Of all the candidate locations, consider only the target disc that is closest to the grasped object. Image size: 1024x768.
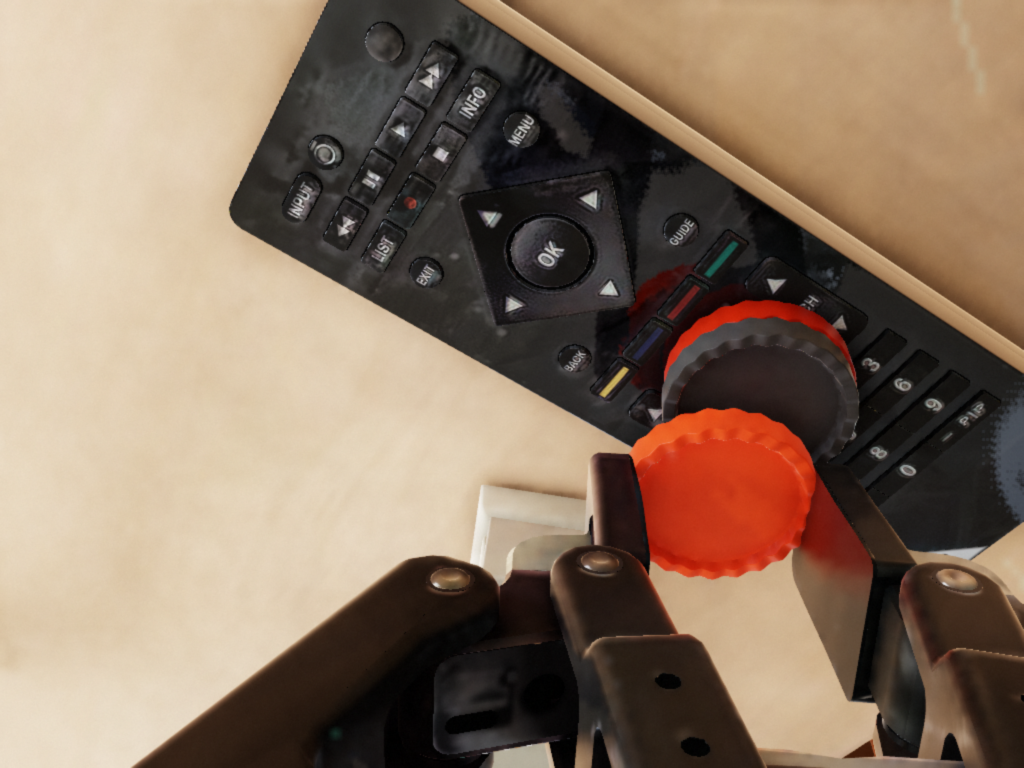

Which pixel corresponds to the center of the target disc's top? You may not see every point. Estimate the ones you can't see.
(759, 417)
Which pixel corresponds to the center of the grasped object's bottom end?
(714, 484)
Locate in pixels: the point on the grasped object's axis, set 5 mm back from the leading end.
(717, 504)
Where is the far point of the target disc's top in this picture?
(768, 489)
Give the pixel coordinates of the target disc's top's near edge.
(749, 336)
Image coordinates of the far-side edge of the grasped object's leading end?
(725, 552)
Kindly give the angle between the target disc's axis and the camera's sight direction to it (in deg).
38 deg
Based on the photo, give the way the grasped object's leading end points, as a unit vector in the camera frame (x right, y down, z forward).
[0.05, -0.58, 0.82]
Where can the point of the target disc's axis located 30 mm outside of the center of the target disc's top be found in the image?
(782, 541)
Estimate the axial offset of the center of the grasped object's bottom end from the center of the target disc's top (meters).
0.0087 m
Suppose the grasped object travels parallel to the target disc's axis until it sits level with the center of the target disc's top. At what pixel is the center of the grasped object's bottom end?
(710, 451)
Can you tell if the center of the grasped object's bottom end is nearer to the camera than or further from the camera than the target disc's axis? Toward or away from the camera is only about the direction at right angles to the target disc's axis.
Further
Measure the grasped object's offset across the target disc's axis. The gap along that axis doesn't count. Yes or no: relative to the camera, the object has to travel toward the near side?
Yes
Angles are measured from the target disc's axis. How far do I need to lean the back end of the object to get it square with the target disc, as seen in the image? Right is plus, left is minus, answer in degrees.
-3°
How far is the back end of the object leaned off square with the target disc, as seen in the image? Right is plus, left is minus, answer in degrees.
3°
